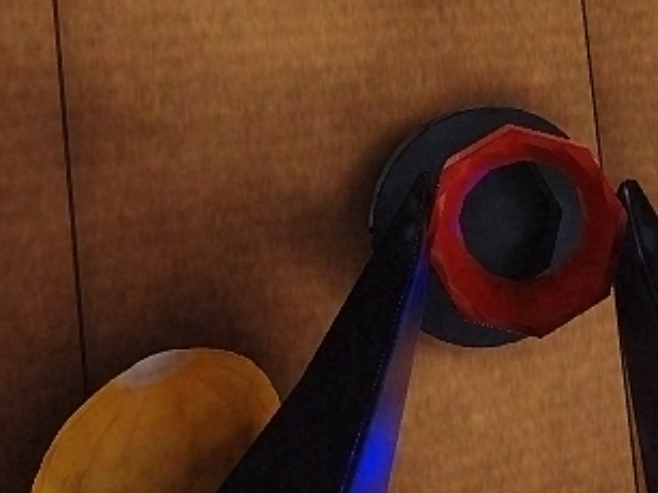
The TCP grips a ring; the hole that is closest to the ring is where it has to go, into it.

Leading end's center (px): (520, 214)
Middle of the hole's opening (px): (494, 225)
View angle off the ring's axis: 12.5 deg
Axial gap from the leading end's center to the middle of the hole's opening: 0.0315 m
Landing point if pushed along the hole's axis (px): (483, 190)
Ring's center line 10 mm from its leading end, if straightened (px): (536, 224)
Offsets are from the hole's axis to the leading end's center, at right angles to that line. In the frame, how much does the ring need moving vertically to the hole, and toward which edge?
8.4 mm, toward the bottom edge
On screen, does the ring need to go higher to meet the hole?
No
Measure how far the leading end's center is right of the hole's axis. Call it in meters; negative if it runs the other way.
-0.0027
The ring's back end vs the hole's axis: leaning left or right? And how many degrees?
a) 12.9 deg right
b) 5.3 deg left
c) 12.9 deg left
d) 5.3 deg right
c
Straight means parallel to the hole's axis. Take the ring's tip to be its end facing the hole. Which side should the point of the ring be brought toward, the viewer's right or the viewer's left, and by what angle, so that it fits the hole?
The viewer's left, 12.9°
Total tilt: 13.0 deg
